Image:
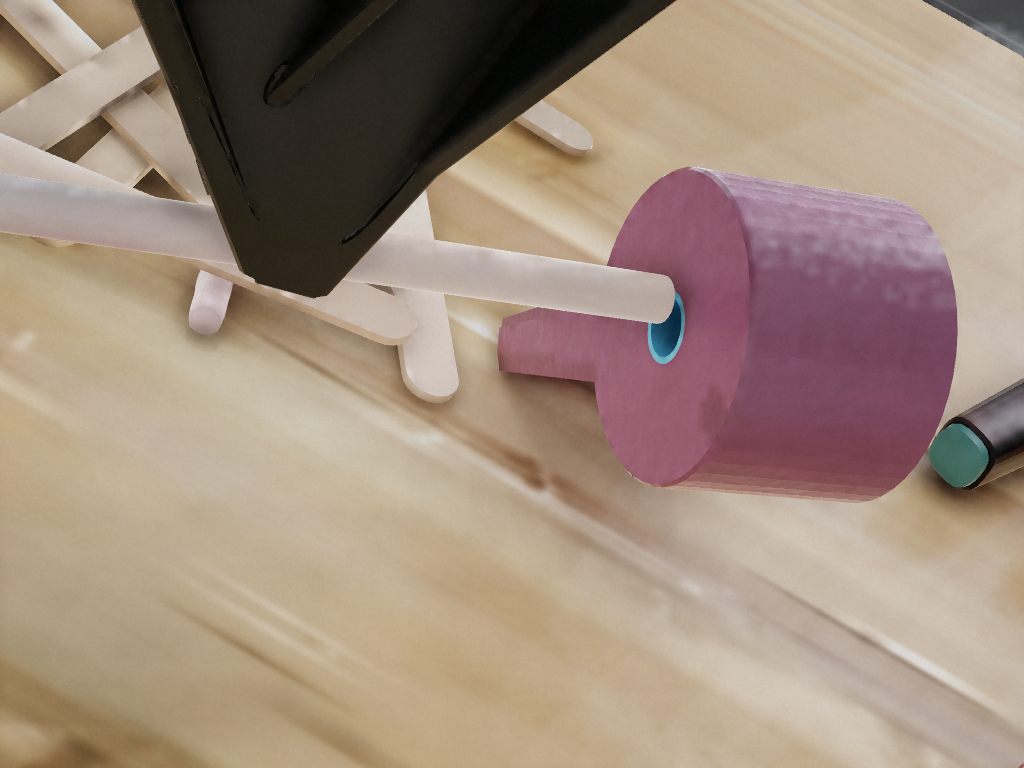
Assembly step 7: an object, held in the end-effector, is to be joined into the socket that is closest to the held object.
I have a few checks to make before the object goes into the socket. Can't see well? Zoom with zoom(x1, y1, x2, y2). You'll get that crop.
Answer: zoom(460, 140, 760, 440)
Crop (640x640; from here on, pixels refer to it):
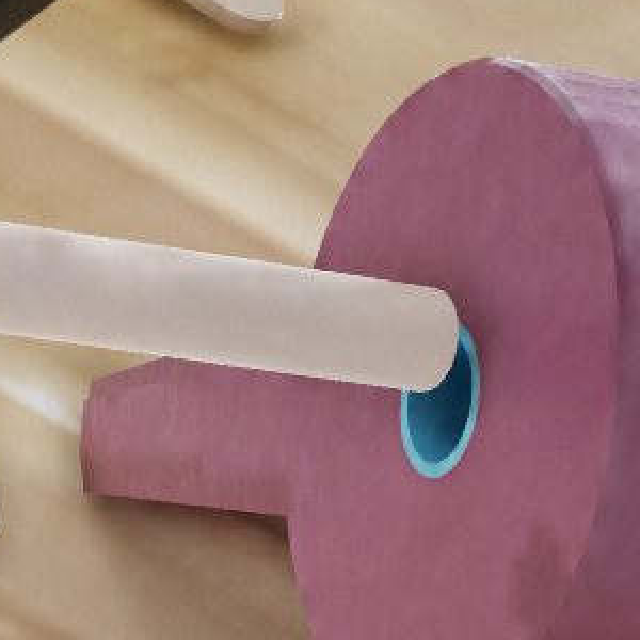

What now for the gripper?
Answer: Shift the object 3.8 mm down in the image and 3.4 mm farther from the camera. Then slide it straight in.
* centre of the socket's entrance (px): (439, 398)
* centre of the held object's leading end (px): (433, 340)
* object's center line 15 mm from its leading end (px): (236, 311)
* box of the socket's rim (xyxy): [407, 332, 472, 463]
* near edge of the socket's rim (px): (471, 402)
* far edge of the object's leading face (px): (407, 337)
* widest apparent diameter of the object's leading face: 105 px
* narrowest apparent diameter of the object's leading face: 53 px
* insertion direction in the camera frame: [0.91, 0.09, 0.41]
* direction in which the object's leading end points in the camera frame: [0.89, 0.11, 0.44]
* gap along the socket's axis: 2.9 mm
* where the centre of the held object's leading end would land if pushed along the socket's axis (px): (470, 345)
